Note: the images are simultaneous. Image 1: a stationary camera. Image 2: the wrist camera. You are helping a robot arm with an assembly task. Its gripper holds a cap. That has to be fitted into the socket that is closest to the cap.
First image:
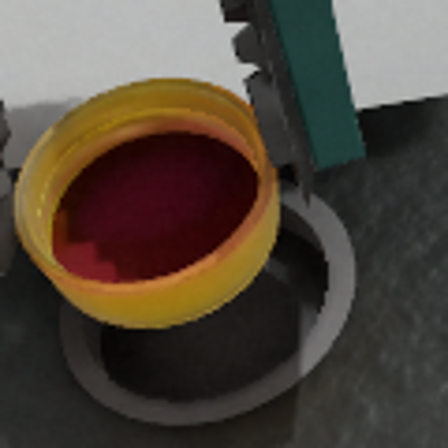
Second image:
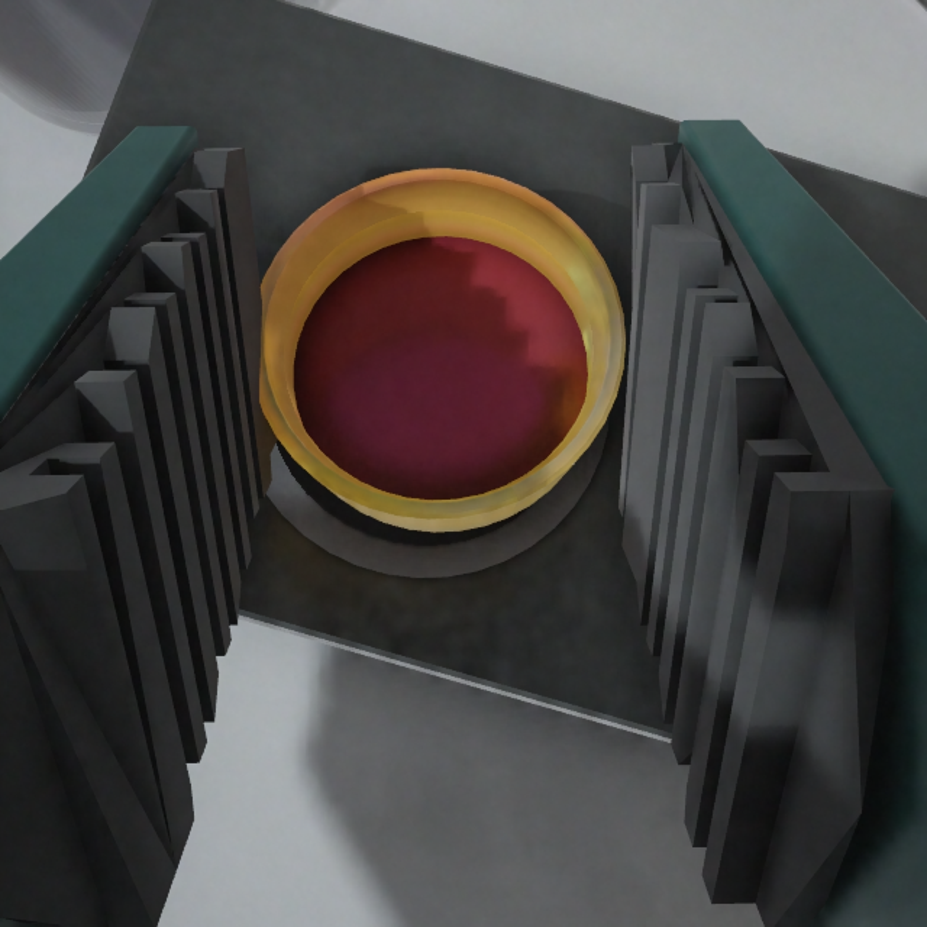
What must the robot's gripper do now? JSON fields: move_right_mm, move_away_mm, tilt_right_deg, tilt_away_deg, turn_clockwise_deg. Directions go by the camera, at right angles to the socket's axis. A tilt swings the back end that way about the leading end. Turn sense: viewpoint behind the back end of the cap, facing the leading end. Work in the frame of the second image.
{"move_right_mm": -1.2, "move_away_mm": 1.9, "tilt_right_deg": 7, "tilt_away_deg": -3, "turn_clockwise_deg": 0}
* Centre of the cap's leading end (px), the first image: (160, 232)
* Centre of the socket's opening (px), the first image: (198, 292)
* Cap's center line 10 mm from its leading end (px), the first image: (138, 180)
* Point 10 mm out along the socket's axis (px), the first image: (169, 244)
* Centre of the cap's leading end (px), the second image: (441, 382)
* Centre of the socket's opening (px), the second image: (425, 389)
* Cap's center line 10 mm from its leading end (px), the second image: (437, 335)
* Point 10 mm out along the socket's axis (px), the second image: (432, 356)
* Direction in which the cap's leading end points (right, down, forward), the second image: [0.01, 0.27, 0.96]
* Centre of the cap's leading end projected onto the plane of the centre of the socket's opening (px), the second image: (433, 413)
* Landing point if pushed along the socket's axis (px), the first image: (188, 280)
